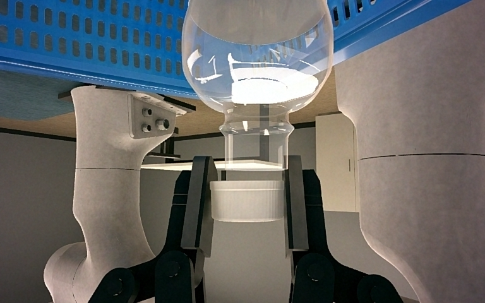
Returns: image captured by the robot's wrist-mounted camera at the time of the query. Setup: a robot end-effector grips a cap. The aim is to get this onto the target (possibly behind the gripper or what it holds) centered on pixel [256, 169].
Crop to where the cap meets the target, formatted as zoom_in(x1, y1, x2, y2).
zoom_in(170, 130, 320, 280)
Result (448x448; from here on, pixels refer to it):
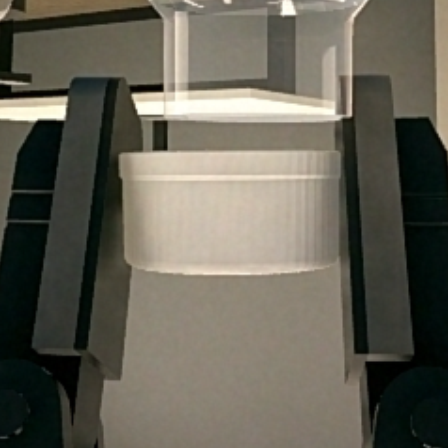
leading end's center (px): (230, 153)
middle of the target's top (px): (257, 117)
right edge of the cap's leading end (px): (341, 152)
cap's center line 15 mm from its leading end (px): (231, 264)
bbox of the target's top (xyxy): [163, 111, 351, 122]
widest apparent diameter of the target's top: 188 px
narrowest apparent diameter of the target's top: 10 px
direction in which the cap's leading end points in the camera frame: [-0.01, -0.99, 0.12]
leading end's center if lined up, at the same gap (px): (257, 152)
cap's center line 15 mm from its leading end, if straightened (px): (229, 264)
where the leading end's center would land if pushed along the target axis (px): (230, 119)
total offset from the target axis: 6.5 mm
